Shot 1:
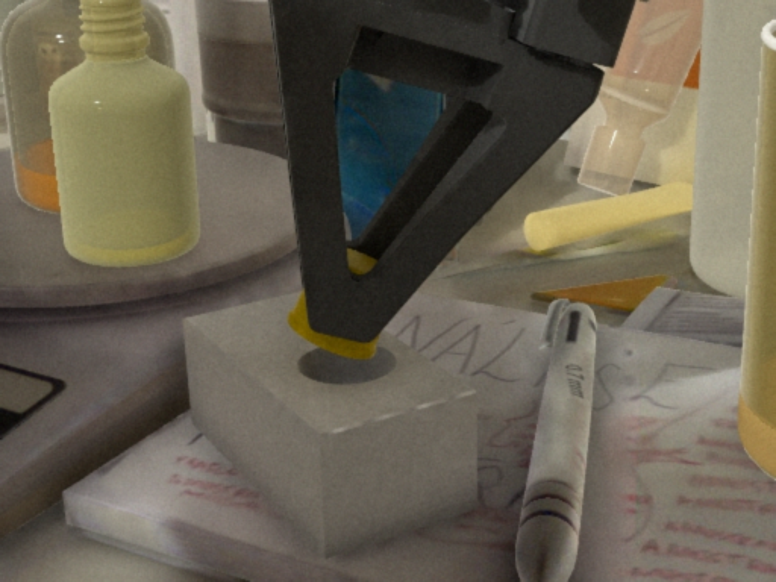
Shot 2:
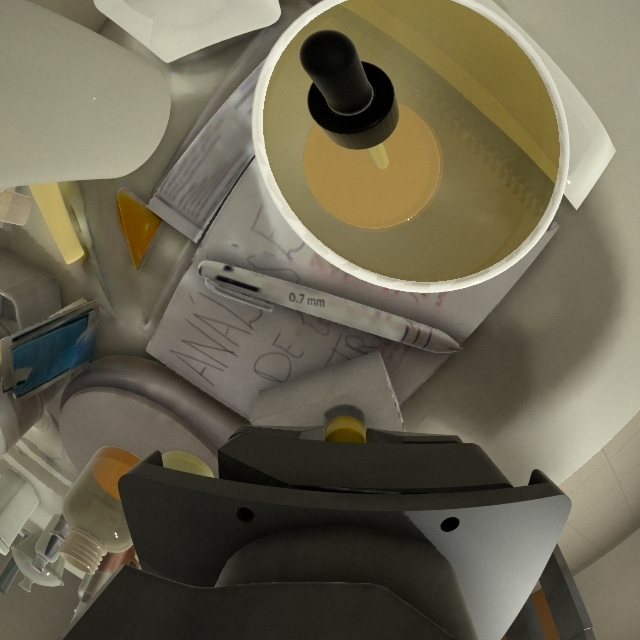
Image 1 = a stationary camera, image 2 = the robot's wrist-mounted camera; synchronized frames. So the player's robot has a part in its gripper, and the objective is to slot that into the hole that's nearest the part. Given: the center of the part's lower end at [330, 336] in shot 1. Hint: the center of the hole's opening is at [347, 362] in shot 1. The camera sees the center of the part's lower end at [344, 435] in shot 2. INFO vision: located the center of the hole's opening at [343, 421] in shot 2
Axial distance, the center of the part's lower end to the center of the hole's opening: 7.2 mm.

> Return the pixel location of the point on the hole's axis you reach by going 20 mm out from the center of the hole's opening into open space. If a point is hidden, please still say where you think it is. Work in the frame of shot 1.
[343, 283]
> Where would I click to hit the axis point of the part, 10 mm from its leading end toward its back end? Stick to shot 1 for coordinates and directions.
[347, 298]
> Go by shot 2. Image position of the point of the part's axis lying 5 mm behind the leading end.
[344, 438]
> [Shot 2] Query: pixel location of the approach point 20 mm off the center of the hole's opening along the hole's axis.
[344, 448]
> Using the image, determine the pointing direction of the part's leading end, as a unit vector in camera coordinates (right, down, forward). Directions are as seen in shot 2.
[0.07, 0.05, 1.00]
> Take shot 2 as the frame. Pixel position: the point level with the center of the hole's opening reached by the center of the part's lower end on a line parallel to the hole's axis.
[344, 426]
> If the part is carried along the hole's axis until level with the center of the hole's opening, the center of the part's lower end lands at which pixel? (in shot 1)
[332, 365]
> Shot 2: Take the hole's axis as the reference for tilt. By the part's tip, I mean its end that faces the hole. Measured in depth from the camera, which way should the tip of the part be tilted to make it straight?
Toward the camera
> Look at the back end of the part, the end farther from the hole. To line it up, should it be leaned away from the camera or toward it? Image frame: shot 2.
Away
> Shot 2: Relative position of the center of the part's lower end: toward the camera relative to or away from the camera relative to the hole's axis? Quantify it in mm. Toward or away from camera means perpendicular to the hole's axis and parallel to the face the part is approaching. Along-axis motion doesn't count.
Away, 4 mm
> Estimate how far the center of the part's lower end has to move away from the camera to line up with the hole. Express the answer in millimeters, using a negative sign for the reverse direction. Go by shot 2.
-4
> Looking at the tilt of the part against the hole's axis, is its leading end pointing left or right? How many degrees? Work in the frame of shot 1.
Left, 25 deg
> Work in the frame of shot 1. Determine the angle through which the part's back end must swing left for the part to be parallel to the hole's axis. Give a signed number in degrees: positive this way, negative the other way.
25
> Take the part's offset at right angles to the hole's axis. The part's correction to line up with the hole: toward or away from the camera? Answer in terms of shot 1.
Away
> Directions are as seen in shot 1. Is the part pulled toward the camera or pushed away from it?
pulled
